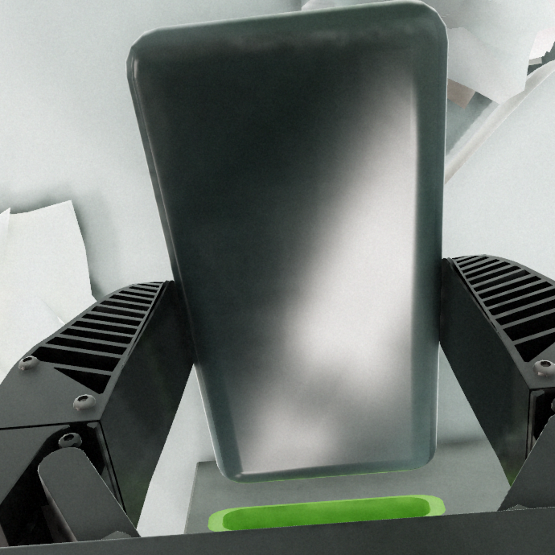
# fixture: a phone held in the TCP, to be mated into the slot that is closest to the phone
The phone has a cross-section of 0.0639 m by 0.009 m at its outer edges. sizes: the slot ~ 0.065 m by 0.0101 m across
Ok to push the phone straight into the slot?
No. Swing the phone's tail end 11° away from the camera, pivoting on its leading end. Move the phone 0.16 cm left and 0.25 cm away from the camera. Then push it straight in.
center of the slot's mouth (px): [325, 513]
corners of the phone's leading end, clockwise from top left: [234, 470], [420, 456], [424, 472], [233, 487]
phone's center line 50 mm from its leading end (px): [314, 340]
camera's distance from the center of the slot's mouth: 22.4 cm
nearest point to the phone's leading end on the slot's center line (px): [321, 466]
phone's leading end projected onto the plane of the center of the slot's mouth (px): [331, 518]
